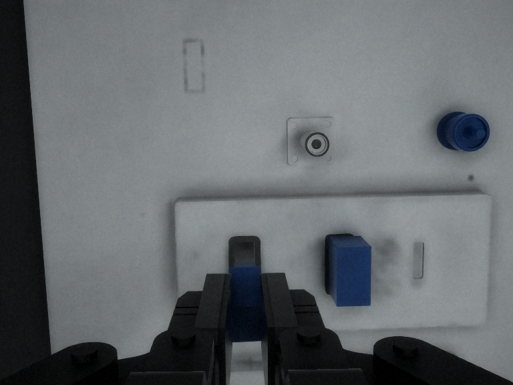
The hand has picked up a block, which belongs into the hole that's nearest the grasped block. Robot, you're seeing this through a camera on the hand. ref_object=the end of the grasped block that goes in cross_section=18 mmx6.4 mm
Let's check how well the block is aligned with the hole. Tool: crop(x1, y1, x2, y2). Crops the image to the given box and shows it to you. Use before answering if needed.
crop(160, 210, 310, 360)
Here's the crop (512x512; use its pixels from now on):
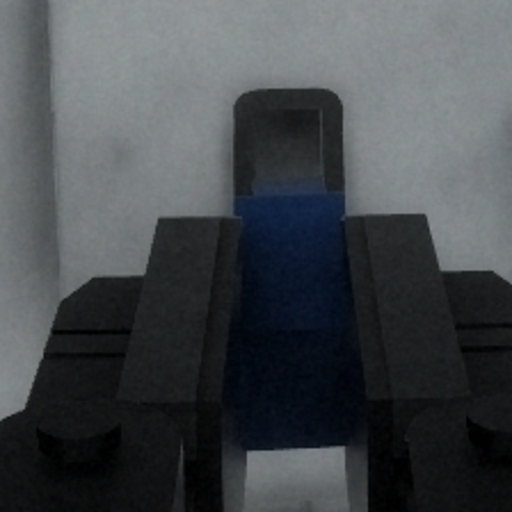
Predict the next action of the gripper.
Move the block 2.5 mm farther from the camera. Then slide it straight in.
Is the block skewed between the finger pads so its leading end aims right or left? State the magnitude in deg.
0°
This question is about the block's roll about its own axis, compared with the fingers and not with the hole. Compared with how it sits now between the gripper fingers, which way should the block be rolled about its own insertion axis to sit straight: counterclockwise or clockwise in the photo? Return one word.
clockwise
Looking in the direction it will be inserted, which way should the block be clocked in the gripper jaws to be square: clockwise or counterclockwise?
Clockwise
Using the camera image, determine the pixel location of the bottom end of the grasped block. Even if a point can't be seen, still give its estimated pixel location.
(293, 272)
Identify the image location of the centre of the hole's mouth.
(289, 196)
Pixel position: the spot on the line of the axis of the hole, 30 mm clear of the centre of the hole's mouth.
(296, 288)
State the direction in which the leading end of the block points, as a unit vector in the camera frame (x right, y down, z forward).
[-0.02, -0.17, 0.99]
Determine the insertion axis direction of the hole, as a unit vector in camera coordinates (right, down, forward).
[-0.04, -0.15, 0.99]
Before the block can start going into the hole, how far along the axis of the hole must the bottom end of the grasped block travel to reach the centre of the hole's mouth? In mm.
32.8 mm
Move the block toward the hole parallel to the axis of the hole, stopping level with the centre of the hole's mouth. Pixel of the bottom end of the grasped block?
(286, 174)
